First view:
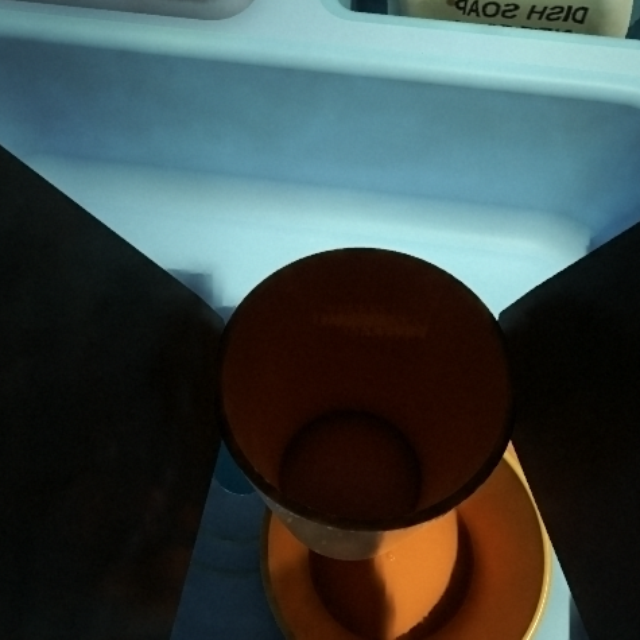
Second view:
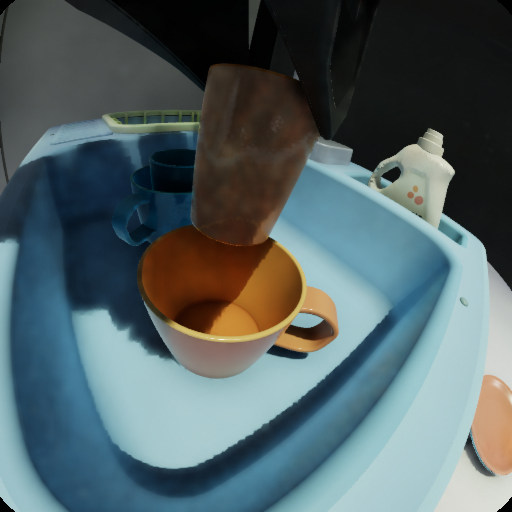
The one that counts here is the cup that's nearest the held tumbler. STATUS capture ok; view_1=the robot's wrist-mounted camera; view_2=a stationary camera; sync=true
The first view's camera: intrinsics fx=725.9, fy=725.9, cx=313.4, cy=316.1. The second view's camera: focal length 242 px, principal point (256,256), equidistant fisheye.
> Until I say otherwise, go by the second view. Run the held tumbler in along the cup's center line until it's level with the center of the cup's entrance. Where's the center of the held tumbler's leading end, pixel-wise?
(227,240)
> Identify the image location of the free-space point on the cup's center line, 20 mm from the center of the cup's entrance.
(231,214)
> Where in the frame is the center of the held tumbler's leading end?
(230,225)
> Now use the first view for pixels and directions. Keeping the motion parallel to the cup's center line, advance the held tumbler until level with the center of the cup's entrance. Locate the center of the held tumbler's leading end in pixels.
(348,486)
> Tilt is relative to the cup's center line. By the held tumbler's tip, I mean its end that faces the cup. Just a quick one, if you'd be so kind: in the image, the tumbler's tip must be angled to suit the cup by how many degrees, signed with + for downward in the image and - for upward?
-8°
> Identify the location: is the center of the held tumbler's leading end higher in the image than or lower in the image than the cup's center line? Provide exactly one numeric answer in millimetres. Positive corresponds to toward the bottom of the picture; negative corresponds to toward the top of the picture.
-11.6
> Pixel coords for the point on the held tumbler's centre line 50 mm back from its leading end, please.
(363,381)
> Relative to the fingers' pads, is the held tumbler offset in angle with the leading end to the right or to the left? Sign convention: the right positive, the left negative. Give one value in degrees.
-2
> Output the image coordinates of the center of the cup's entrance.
(404,545)
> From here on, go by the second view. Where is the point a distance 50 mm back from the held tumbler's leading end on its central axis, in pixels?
(270,91)
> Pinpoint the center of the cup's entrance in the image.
(223,266)
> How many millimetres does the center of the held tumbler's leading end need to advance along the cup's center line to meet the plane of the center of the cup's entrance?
7.0 mm
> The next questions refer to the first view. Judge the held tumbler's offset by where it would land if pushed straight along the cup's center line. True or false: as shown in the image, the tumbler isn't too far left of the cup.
False
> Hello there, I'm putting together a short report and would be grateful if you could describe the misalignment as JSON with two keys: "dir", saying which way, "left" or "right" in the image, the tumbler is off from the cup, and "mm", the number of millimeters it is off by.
{"dir": "left", "mm": 11.0}
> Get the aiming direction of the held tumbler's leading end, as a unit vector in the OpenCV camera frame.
[0.00, 0.47, 0.88]
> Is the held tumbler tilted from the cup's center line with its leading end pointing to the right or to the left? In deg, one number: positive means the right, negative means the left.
-1
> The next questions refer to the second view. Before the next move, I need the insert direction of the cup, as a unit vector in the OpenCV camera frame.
[-0.18, 0.78, 0.60]
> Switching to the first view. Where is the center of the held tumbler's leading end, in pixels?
(349,481)
